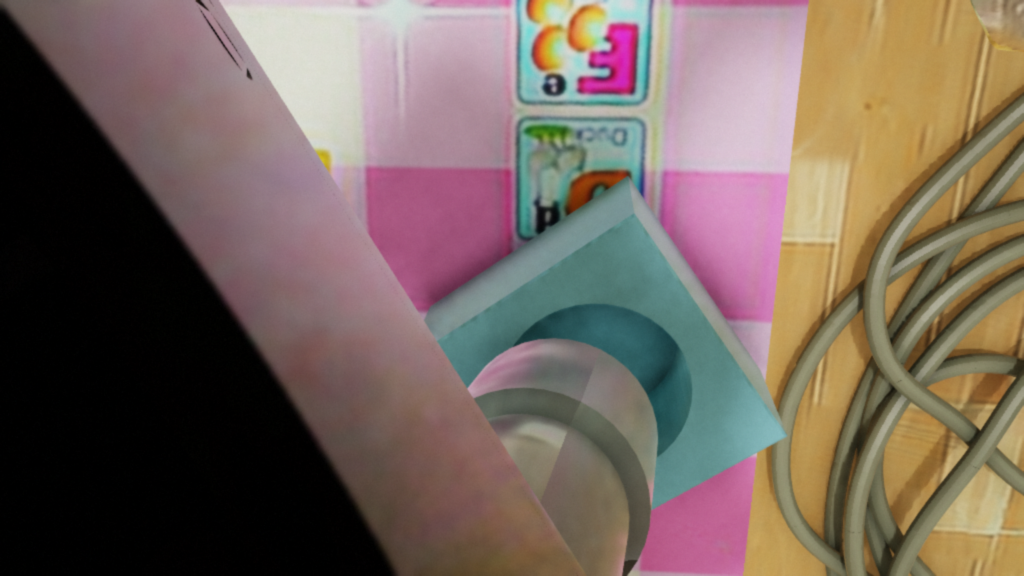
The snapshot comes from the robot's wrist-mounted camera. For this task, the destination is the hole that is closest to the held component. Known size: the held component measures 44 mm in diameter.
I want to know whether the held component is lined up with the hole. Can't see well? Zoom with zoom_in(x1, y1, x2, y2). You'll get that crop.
zoom_in(280, 86, 770, 576)
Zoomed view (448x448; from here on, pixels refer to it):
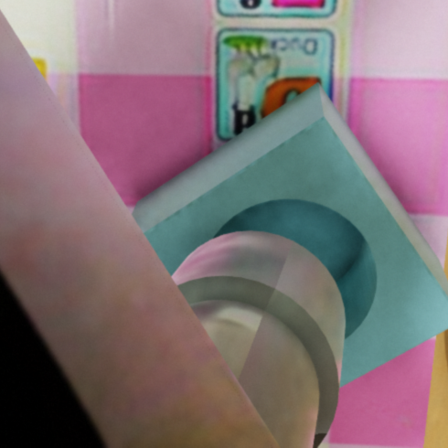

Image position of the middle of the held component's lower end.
(253, 318)

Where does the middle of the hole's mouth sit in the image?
(288, 280)

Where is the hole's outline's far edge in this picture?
(285, 356)

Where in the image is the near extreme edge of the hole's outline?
(291, 198)

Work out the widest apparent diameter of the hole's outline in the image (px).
176 px

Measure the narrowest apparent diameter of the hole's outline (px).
157 px

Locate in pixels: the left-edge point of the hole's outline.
(201, 277)

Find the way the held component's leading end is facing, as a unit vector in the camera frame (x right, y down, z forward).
[0.19, -0.19, 0.96]

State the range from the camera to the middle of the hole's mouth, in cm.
22.7 cm

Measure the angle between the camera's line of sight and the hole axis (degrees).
26.2 degrees

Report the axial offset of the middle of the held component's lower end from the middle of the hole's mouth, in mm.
24.7 mm

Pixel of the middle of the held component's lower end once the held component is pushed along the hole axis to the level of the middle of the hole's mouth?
(256, 274)

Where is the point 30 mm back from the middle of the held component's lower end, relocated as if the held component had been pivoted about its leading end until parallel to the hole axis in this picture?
(248, 388)

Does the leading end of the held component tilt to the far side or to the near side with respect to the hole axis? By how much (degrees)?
far side, 8.5 degrees

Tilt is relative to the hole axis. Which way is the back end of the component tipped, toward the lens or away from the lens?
Toward the lens

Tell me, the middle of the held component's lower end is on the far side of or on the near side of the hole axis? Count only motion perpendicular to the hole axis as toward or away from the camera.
near side

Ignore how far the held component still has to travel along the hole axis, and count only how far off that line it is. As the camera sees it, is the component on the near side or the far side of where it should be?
the near side

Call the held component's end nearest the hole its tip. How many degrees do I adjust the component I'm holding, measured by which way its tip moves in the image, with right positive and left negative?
-6.3°

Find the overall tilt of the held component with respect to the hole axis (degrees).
10.5 degrees
